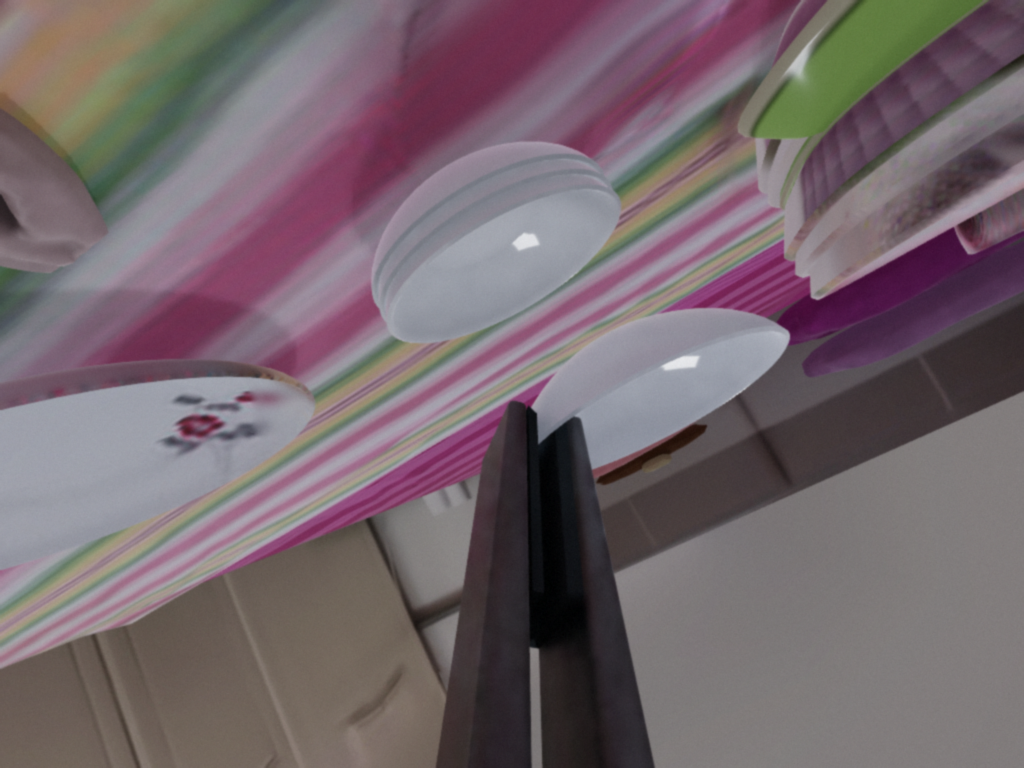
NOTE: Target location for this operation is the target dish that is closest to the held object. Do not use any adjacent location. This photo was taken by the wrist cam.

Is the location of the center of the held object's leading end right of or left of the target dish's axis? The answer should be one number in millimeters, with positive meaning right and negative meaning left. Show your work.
Leading end at (616, 358), target dish at (507, 276)
Gap along the axis ≈ 38.2 mm
Pushed straight in, it lands at (552, 247)
Its miss has a component of 53.6 px right
Scale that way ≈ 3.36 px/mm
Offset = 53.6 / 3.36 = 16.0 mm
=> 16.0
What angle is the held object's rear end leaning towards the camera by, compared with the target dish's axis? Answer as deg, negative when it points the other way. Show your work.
If it were straight, the held object would be seen about 83° from end-on
It's seen about 70° from end-on
Its rear end leans 83 - 70 = 13° closer to the camera, so its leading end points farther from the camera
=> 13
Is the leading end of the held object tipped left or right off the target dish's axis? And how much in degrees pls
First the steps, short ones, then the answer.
Leading end at (616, 358)
10 mm back along its center line: (633, 387)
If it were straight, that would be at (634, 388)
The difference has a component of 0.7 px left
At about 3.65 px/mm, that's 0.7 / 3.65 = 0.2 mm
Its rear end leans asin(0.2 / 10) = 1° that way, so its leading end points right
=> Right, 1°
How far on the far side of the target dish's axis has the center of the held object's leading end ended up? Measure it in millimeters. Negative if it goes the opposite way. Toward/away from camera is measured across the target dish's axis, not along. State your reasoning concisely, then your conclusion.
Leading end at (616, 358), target dish at (507, 276)
Gap along the axis ≈ 38.2 mm
Pushed straight in, it lands at (552, 247)
Its miss has a component of 1.8 px closer to the camera
Scale that way ≈ 1.19 px/mm
Offset = 1.8 / 1.19 = 1.5 mm
=> -1.5
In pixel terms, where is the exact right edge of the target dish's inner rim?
(615, 211)
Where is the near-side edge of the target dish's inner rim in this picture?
(472, 231)
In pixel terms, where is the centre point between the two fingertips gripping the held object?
(530, 442)
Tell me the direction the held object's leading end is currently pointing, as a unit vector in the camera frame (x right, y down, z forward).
[-0.39, -0.84, 0.38]
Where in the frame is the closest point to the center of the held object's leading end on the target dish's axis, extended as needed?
(567, 385)
